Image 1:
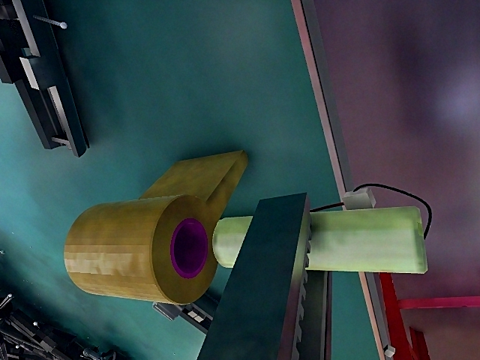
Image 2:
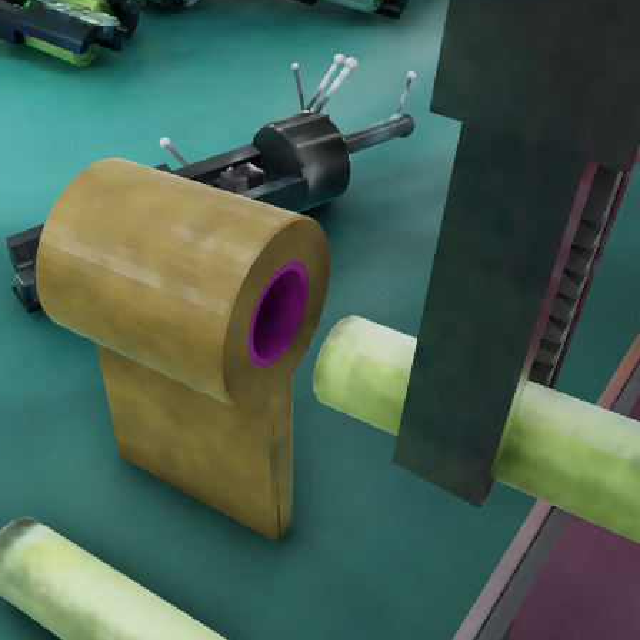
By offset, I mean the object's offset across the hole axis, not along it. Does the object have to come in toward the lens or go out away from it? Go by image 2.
in
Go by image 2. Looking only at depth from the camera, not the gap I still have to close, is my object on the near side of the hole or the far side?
It's on the far side.
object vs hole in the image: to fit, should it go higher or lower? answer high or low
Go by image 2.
high
